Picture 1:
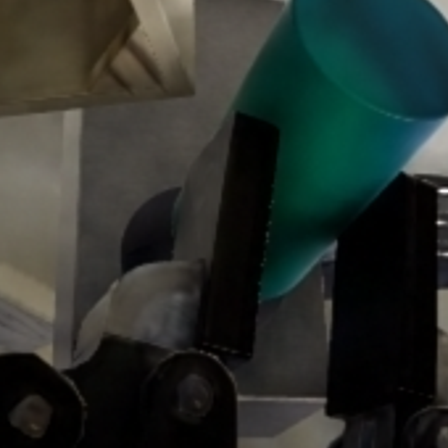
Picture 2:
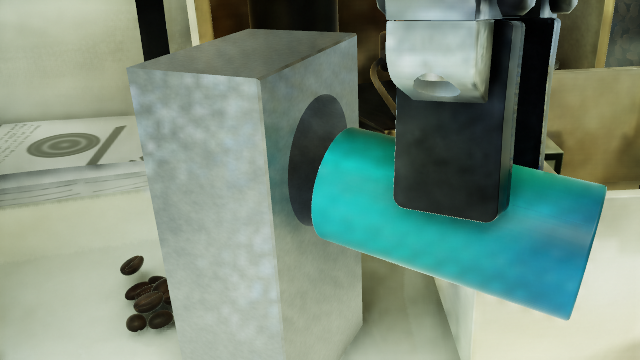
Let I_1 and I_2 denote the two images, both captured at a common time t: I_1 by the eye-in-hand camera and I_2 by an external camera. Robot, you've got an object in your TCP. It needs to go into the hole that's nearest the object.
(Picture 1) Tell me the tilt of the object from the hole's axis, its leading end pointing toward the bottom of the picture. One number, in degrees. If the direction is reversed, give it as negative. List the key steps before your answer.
Leading end at [241, 235]
50 mm back along its center line: [356, 74]
If it were straight, that would be at [345, 96]
The difference has a component of 25.8 px toward the top of the picture
At about 5.41 px/mm, that's 25.8 / 5.41 = 4.8 mm
Its tail end leans asin(4.8 / 50) = 6° that way, so its leading end points toward the bottom of the picture
Answer: 6

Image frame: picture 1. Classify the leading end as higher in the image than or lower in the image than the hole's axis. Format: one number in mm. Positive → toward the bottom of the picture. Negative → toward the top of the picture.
-3.5

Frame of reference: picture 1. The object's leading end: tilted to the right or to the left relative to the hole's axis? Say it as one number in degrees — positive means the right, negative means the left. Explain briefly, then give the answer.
Leading end at [241, 235]
50 mm back along its center line: [356, 74]
If it were straight, that would be at [345, 96]
The difference has a component of 13.3 px to the right
At about 6.22 px/mm, that's 13.3 / 6.22 = 2.1 mm
Its tail end leans asin(2.1 / 50) = 2° that way, so its leading end points to the left
Answer: -2
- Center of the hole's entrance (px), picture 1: [207, 261]
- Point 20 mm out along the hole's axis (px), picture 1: [236, 219]
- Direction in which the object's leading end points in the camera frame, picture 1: [-0.42, 0.46, 0.78]
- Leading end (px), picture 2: [339, 183]
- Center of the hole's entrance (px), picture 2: [321, 160]
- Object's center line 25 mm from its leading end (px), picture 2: [433, 210]
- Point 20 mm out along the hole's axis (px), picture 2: [392, 171]
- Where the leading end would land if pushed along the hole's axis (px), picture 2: [312, 178]
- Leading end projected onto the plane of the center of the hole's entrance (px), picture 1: [230, 250]
